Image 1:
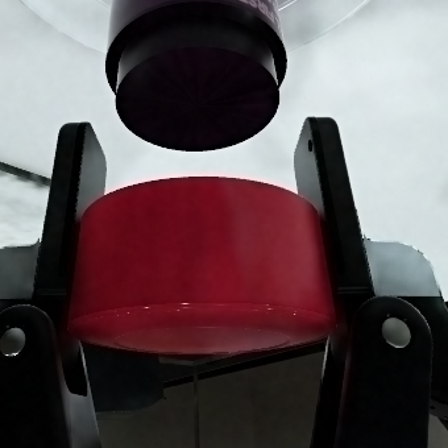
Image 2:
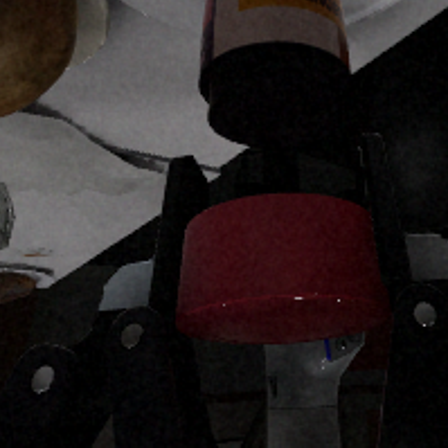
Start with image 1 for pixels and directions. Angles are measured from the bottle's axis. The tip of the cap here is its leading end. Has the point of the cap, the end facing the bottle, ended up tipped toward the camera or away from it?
Toward the camera
